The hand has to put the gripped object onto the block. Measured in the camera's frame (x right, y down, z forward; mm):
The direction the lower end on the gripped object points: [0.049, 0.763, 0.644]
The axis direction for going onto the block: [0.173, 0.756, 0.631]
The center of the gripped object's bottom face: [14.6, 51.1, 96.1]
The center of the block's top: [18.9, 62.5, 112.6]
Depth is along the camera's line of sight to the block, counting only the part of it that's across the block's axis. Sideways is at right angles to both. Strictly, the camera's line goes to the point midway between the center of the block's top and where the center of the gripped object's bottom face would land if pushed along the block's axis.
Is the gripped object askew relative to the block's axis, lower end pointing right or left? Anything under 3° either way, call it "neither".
Left
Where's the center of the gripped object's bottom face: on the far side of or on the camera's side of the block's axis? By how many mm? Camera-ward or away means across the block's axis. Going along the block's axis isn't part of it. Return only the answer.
Camera's side, 5.4 mm
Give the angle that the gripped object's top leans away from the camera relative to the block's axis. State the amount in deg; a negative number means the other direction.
-1
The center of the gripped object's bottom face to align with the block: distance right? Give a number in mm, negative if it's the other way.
1.2
